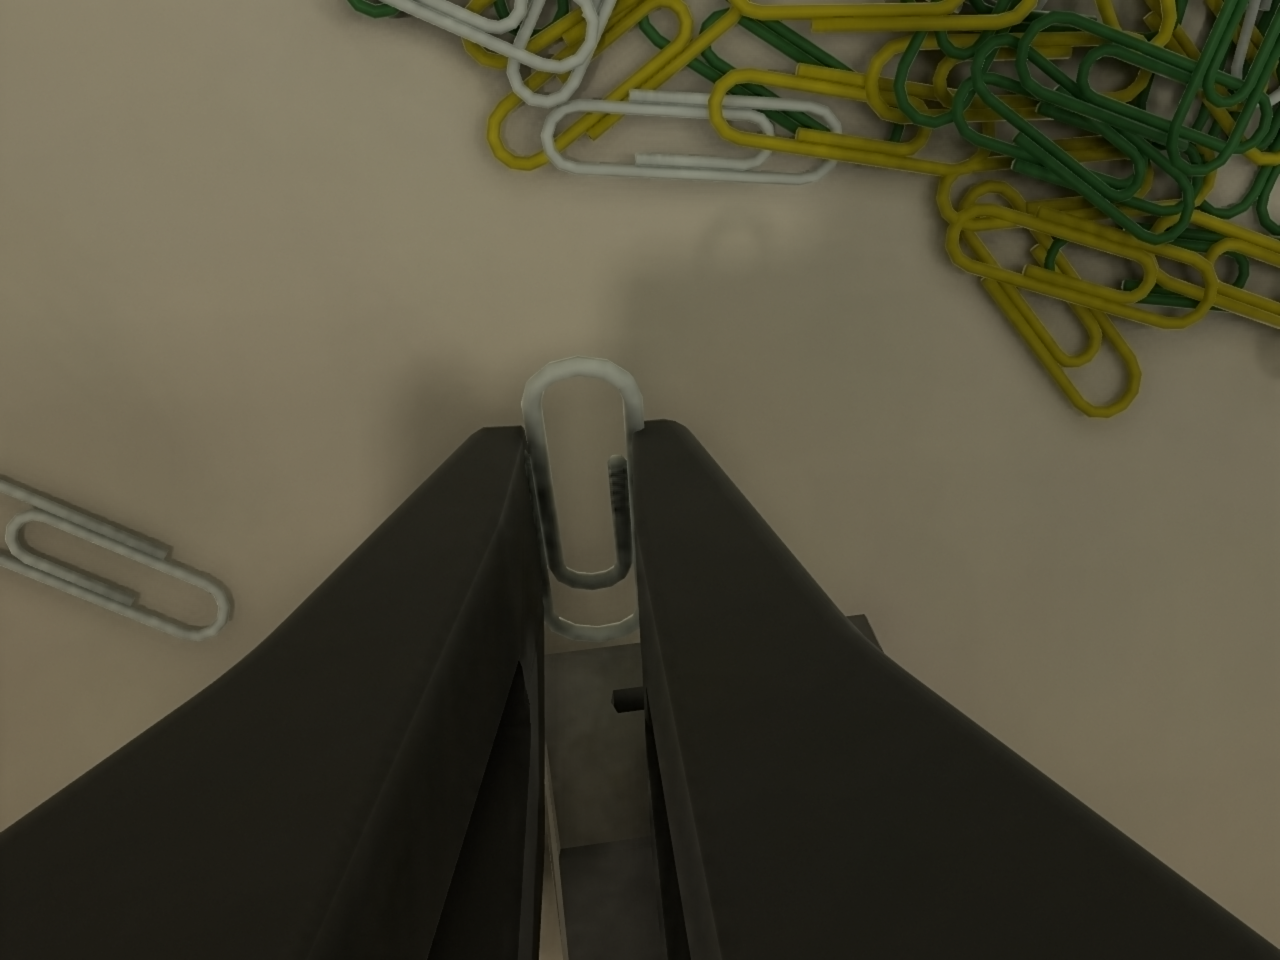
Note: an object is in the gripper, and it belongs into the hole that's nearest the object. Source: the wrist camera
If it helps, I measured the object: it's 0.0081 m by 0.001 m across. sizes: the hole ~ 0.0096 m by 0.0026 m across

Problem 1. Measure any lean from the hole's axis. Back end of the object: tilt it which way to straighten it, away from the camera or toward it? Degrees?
Away from the camera, 19°

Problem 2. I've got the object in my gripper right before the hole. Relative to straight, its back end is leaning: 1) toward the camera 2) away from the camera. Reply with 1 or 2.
1

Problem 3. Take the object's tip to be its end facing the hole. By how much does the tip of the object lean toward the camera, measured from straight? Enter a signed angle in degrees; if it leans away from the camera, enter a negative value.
-19°

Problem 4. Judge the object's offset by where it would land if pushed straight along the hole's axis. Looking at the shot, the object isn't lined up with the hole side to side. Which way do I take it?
Right

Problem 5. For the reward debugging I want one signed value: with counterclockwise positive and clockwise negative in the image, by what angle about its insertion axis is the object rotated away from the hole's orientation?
-7°

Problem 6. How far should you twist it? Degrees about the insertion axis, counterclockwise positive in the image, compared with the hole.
+7
